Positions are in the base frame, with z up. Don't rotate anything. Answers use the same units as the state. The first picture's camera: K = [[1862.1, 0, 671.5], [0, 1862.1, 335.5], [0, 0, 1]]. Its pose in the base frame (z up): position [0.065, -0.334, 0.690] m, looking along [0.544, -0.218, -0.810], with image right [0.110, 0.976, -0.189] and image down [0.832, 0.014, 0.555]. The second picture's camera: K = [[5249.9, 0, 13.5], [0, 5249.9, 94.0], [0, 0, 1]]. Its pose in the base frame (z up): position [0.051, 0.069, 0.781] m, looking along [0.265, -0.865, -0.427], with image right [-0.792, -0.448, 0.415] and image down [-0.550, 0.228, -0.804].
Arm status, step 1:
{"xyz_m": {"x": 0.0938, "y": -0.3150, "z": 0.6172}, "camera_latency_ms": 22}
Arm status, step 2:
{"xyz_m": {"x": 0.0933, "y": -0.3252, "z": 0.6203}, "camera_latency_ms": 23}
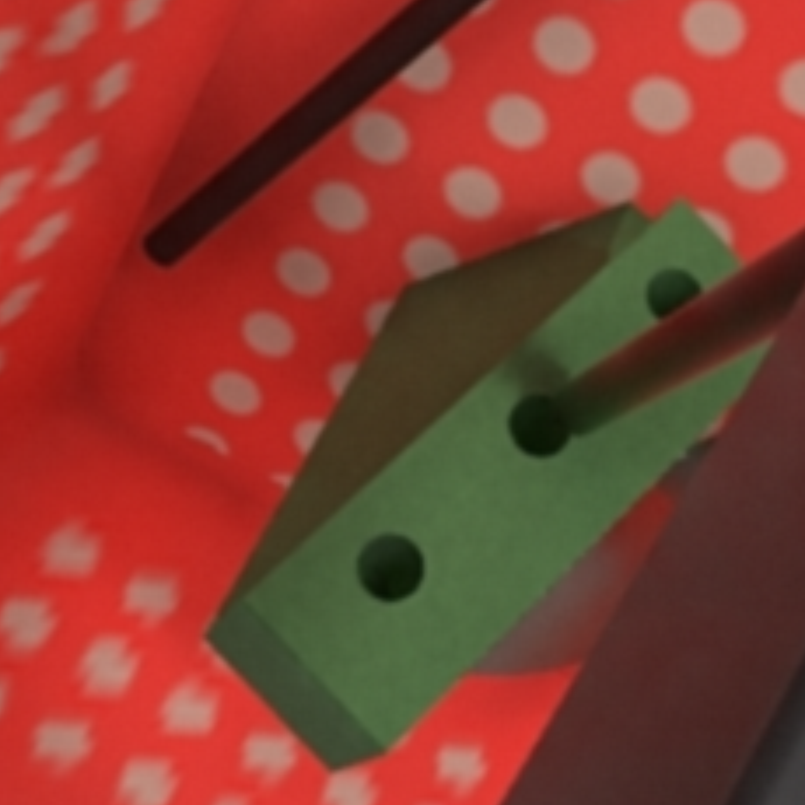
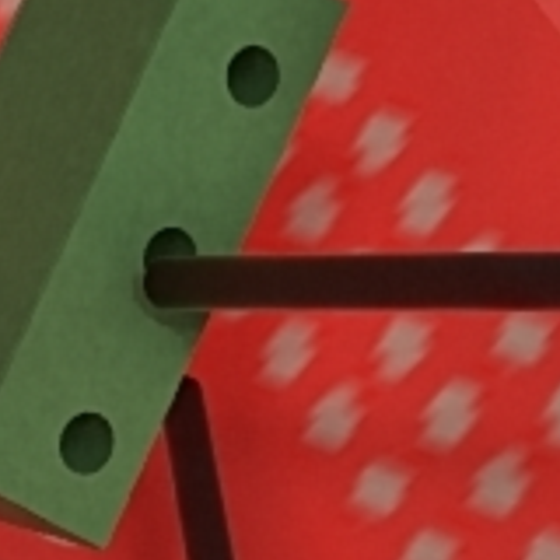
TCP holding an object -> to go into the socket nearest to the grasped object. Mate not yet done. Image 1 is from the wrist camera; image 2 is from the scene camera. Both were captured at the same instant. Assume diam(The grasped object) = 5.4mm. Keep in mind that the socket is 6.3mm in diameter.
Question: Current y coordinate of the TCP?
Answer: -0.3252 m
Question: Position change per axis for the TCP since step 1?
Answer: {"x": -0.0005, "y": -0.0102, "z": 0.0031}
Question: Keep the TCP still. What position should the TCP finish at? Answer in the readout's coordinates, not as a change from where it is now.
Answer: {"x": 0.0933, "y": -0.3252, "z": 0.6203}
